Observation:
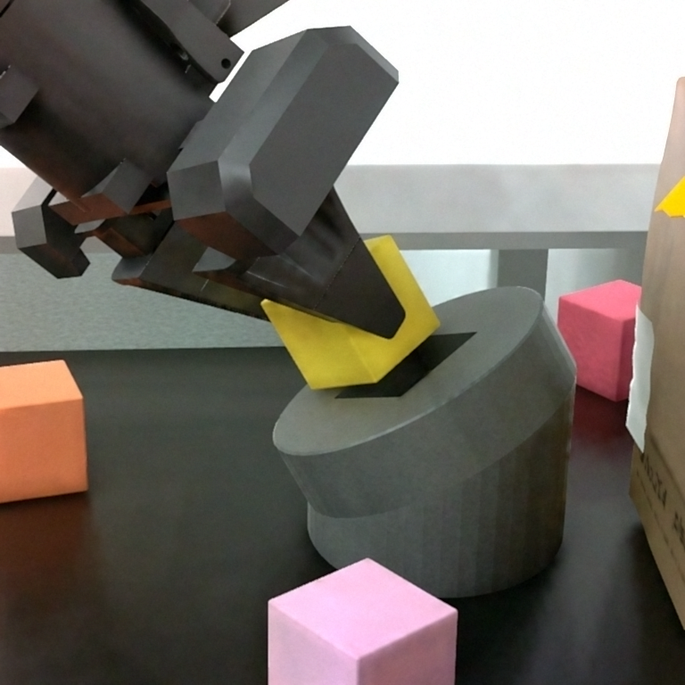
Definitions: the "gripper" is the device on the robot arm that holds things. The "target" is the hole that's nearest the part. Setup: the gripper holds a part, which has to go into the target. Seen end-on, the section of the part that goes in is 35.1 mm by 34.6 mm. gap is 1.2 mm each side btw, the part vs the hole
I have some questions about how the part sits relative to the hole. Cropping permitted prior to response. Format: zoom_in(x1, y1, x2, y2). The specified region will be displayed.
zoom_in(240, 140, 580, 480)
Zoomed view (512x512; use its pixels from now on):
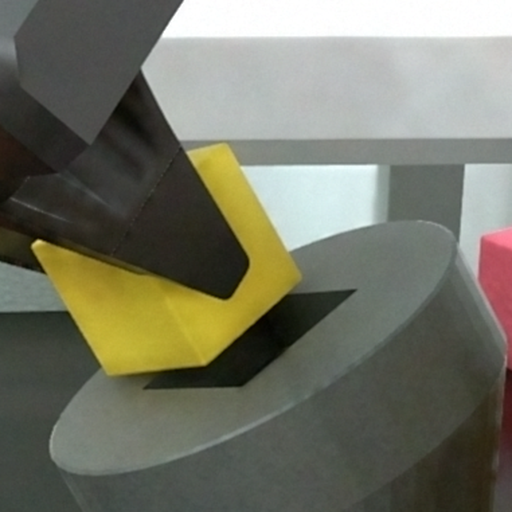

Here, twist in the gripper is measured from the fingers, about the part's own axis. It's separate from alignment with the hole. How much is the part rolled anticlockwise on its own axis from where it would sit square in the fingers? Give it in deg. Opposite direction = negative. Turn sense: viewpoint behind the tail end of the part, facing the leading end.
10

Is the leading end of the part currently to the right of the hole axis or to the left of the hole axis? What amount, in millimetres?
7 mm left

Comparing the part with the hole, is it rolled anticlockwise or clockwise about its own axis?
anticlockwise

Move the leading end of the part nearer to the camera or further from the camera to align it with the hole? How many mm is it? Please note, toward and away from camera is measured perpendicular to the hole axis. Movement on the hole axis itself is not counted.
18 mm nearer

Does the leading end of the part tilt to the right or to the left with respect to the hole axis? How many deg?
1° right

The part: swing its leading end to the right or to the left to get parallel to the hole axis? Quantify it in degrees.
1° left

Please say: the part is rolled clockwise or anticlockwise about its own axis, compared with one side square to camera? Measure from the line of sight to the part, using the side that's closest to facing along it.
anticlockwise

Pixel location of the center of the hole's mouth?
(248, 339)

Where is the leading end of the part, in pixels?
(205, 329)

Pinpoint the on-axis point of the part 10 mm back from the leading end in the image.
(183, 292)

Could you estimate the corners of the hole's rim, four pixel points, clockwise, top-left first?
(140, 390), (254, 296), (360, 288), (242, 387)

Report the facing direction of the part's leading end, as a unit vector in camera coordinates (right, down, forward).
[0.49, 0.83, 0.27]

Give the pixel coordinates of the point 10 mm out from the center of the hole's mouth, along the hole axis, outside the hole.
(226, 300)

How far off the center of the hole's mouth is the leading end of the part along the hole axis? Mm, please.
1 mm

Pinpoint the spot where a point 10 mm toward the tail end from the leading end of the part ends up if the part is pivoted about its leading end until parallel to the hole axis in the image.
(184, 291)

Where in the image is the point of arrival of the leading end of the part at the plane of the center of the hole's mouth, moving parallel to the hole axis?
(208, 333)
